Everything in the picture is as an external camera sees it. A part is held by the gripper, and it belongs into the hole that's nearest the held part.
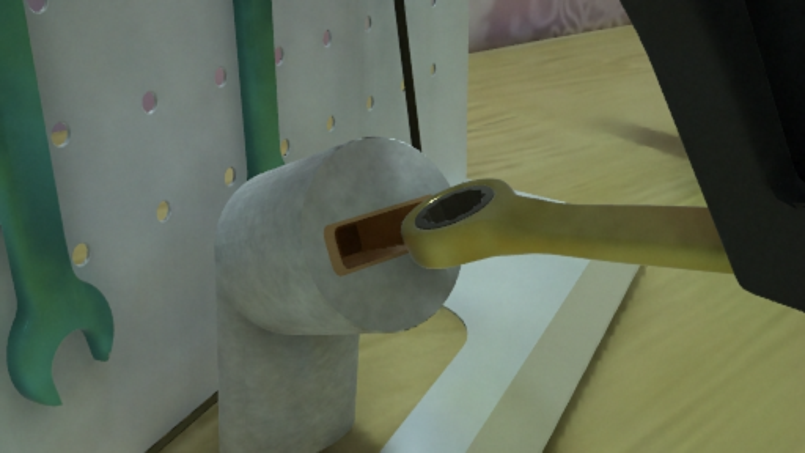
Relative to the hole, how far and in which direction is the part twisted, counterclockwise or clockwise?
It's twisted 17° counterclockwise.
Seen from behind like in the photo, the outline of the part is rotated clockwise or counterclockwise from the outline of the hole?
counterclockwise
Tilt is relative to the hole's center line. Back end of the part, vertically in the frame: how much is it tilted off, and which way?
9°, down
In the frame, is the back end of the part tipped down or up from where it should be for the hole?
down
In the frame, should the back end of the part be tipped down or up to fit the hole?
up
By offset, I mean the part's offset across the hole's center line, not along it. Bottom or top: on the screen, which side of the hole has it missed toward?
top
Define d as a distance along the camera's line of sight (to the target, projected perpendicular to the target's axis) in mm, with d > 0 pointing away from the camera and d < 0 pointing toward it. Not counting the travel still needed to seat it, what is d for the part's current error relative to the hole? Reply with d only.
6.8
